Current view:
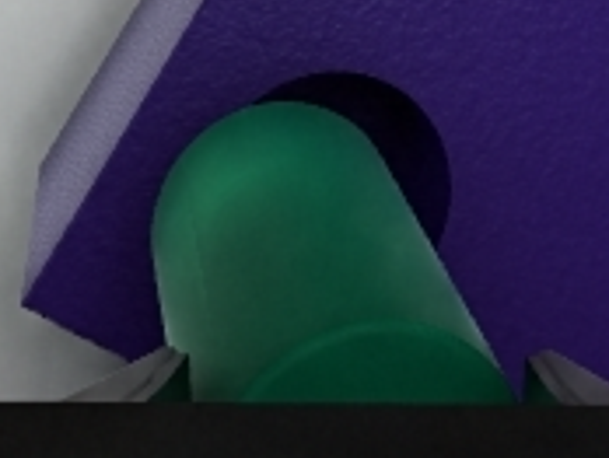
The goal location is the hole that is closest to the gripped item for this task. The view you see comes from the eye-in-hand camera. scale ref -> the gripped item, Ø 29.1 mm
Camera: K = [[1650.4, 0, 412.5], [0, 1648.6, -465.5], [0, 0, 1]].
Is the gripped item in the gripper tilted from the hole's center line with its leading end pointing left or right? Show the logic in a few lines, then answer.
Leading end at [274, 222]
30 mm back along its center line: [315, 341]
If it were straight, that would be at [302, 334]
The difference has a component of 11.0 px right
At about 10.18 px/mm, that's 11.0 / 10.18 = 1.1 mm
Its tail end leans asin(1.1 / 30) = 2° that way, so its leading end points left
Answer: left

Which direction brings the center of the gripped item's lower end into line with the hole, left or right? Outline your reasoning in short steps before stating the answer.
Leading end at [274, 222], hole at [329, 197]
Gap along the axis ≈ 1.5 mm
Pushed straight in, it lands at [273, 218]
Its miss has a component of 59.9 px left
Scale that way ≈ 8.52 px/mm
Offset = 59.9 / 8.52 = 7.0 mm
Answer: right

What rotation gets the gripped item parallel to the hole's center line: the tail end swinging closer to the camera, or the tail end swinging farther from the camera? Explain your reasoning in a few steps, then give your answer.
Leading end at [274, 222]
30 mm back along its center line: [315, 341]
If it were straight, that would be at [302, 334]
The difference has a component of 11.5 px farther from the camera
At about 9.89 px/mm, that's 11.5 / 9.89 = 1.2 mm
Its tail end leans asin(1.2 / 30) = 2° that way, so its leading end points closer to the camera
Answer: closer

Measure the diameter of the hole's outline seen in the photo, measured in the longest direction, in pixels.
259 px

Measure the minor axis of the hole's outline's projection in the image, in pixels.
238 px

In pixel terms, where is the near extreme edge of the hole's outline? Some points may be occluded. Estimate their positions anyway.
[294, 77]

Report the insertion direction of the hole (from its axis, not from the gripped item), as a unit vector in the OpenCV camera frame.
[-0.17, 0.04, 0.98]

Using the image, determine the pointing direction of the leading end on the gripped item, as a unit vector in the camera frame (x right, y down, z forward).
[-0.22, 0.01, 0.98]

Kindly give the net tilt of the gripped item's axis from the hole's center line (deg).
3°
